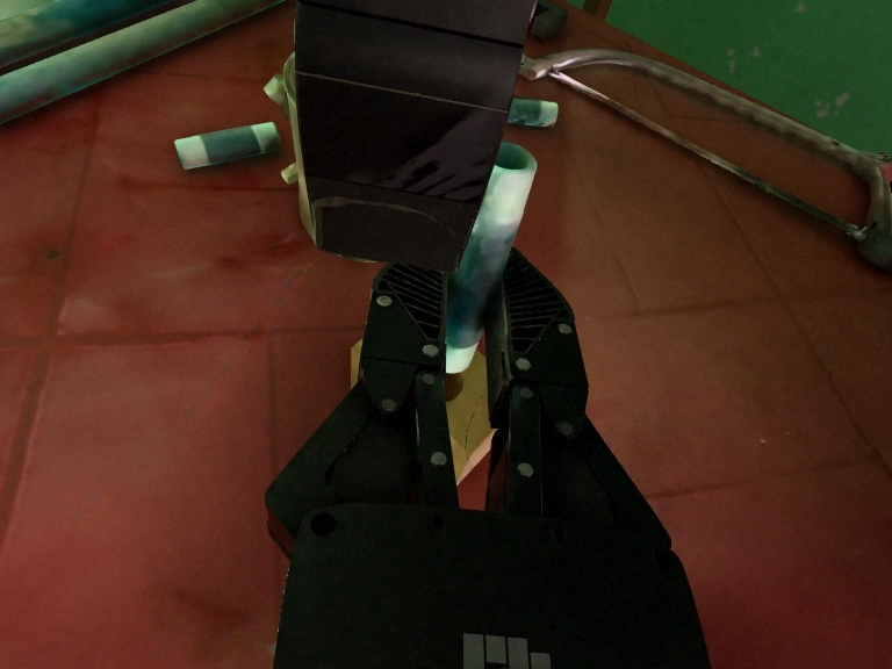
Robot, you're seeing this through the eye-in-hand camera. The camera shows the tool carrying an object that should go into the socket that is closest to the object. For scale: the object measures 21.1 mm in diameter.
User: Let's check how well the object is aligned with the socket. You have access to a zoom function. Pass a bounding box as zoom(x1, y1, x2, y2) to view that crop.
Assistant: zoom(280, 180, 600, 500)
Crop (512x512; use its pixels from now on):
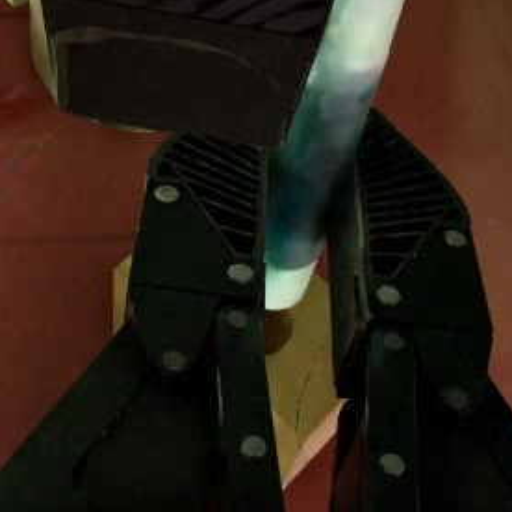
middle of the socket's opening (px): [255, 322]
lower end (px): [268, 281]
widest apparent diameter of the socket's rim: 76 px
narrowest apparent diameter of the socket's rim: 66 px
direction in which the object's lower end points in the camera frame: [-0.18, 0.68, 0.71]
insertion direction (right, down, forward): [-0.16, 0.55, 0.82]
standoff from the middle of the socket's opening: 33.7 mm
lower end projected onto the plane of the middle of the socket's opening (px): [250, 340]

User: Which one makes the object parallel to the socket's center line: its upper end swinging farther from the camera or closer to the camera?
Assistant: closer

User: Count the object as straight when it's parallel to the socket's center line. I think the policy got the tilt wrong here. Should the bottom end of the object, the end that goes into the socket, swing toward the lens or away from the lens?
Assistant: away

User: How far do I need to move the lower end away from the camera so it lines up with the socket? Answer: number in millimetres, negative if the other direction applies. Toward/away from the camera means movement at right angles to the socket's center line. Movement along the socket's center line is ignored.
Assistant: 6.4

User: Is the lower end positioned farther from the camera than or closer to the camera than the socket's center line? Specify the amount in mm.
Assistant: 6.4 mm closer
